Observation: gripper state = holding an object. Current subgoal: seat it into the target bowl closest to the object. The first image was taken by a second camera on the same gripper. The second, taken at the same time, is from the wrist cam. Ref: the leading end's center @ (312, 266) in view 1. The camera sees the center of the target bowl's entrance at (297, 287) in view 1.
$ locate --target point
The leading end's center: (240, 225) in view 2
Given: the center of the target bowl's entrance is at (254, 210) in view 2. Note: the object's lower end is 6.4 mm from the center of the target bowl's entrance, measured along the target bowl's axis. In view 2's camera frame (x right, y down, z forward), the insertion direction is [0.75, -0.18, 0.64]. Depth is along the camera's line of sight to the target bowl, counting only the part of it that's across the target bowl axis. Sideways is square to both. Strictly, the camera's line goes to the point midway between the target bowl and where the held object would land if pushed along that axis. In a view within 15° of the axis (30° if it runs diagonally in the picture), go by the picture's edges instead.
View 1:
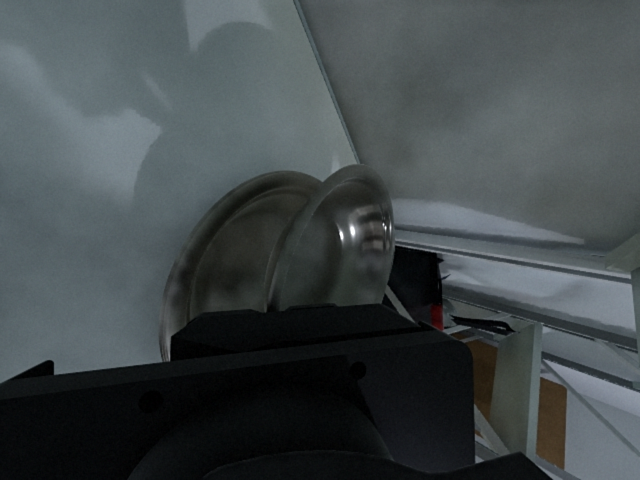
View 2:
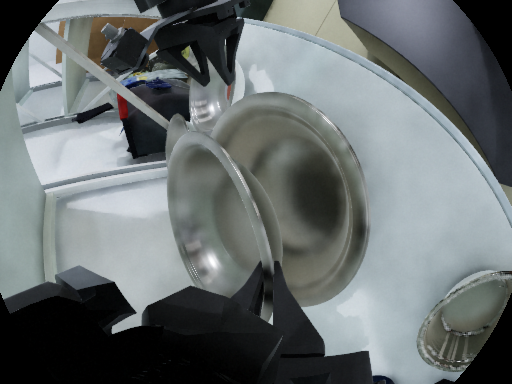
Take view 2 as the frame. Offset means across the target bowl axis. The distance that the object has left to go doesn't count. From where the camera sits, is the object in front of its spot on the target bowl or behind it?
behind
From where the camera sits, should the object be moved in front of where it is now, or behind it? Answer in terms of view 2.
in front
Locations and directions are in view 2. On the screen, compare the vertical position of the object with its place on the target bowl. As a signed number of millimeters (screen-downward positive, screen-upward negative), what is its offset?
+11.8 mm
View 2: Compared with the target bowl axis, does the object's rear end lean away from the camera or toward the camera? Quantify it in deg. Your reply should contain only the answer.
toward, 1°
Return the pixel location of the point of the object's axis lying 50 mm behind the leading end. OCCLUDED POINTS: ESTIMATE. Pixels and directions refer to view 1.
(349, 278)
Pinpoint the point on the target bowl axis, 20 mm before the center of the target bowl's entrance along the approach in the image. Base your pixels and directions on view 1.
(310, 293)
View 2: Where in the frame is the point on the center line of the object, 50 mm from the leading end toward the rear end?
(203, 237)
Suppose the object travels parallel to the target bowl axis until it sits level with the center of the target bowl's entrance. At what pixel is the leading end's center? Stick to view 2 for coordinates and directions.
(245, 224)
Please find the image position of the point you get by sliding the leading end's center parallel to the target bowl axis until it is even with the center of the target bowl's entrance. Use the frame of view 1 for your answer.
(308, 264)
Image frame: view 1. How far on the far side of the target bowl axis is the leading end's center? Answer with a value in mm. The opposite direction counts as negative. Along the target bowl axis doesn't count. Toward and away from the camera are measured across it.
+4.9
